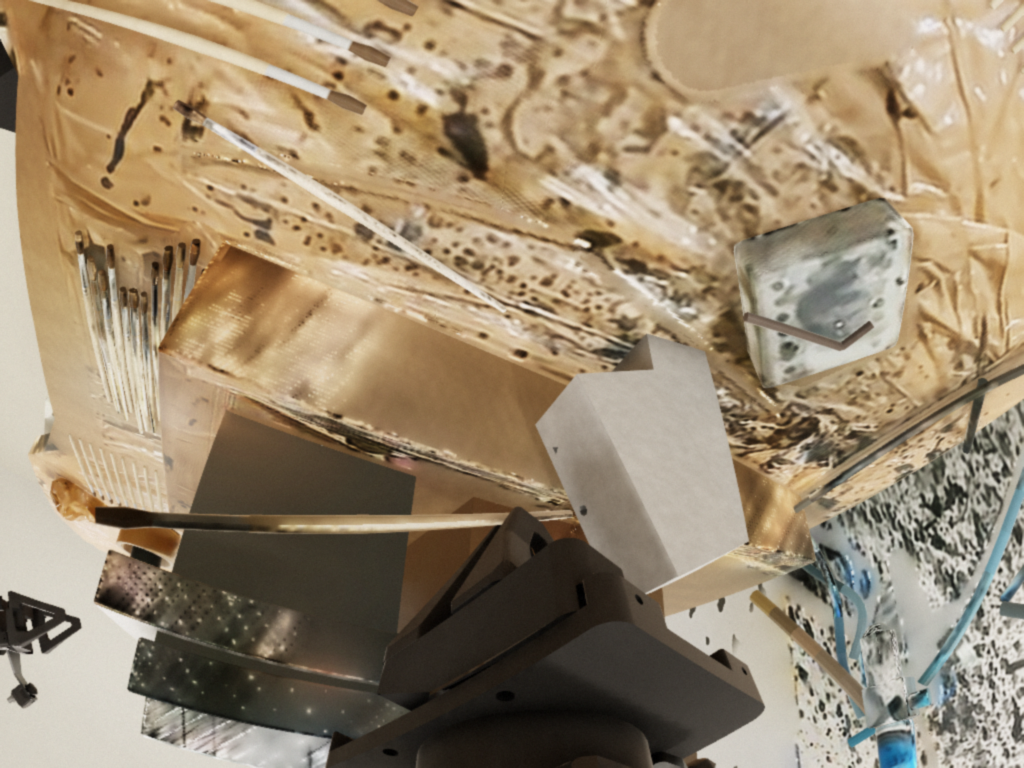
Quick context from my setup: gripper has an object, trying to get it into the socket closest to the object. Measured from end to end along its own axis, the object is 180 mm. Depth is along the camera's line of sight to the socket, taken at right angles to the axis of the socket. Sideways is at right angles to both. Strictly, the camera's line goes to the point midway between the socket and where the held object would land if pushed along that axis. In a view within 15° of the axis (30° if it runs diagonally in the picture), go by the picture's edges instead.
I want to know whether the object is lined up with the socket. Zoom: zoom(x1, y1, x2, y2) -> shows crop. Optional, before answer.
zoom(500, 460, 600, 560)
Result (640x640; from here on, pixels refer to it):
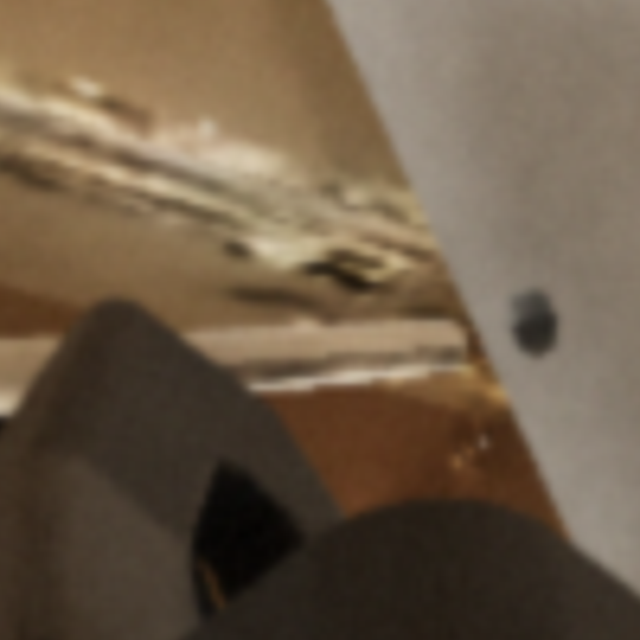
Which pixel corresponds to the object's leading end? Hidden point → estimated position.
(455, 344)
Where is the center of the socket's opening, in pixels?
(532, 321)
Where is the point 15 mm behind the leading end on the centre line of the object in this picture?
(310, 355)
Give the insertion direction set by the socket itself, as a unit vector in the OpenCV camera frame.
[0.84, -0.05, 0.54]
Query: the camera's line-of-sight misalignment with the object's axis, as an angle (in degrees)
39
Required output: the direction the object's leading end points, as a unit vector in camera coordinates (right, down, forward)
[0.71, 0.13, 0.69]
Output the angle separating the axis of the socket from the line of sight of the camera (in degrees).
52
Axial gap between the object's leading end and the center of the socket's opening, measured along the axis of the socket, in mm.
7.3 mm
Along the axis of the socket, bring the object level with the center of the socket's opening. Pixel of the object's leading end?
(536, 322)
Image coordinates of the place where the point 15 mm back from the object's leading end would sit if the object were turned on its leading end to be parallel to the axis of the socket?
(278, 389)
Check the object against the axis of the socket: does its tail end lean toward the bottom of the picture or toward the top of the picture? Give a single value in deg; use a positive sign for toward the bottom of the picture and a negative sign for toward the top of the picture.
-6
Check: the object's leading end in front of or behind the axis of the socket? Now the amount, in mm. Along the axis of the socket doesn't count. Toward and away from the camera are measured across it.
0.4 mm in front
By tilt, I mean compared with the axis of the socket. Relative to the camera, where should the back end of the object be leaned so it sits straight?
Away from the camera
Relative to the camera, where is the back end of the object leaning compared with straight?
Toward the camera
